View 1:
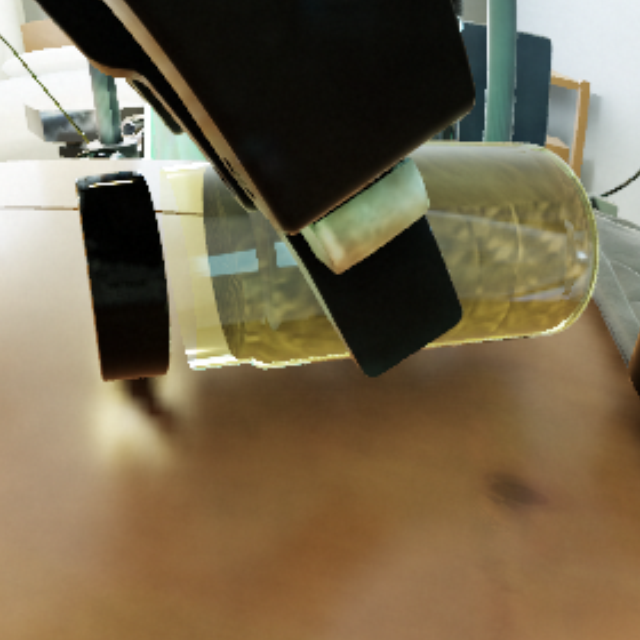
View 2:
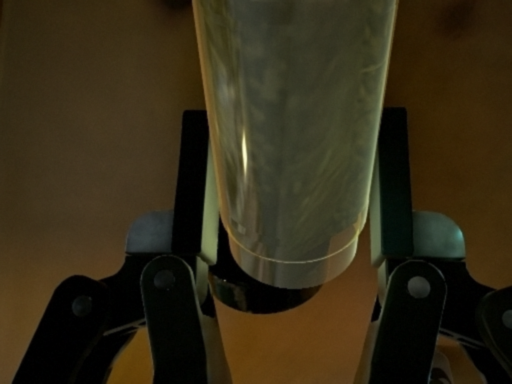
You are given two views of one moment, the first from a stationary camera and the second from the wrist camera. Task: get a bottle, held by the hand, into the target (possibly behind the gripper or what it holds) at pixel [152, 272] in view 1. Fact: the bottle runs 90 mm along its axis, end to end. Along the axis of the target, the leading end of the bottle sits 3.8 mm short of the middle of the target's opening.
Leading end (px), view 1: x=177, y=268
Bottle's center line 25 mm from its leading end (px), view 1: x=299, y=254
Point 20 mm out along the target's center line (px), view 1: x=243, y=263
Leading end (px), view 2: x=292, y=236
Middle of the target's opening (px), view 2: x=262, y=234
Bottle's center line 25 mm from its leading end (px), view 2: x=293, y=176
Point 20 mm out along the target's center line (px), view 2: x=258, y=187
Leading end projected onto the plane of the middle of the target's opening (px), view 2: x=293, y=245
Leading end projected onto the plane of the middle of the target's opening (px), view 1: x=158, y=270
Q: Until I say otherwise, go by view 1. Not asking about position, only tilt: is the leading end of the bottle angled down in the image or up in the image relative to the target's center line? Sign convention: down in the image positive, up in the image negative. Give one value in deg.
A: 2.0
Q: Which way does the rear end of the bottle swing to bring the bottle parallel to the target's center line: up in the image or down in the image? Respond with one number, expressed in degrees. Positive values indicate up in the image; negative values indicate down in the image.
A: -2.0
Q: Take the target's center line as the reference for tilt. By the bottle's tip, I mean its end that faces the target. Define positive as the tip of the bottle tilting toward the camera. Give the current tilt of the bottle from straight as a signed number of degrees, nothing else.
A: -3.2
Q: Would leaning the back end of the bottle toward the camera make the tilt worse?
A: Yes
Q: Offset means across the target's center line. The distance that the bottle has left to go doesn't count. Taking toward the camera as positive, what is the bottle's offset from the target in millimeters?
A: 11 mm
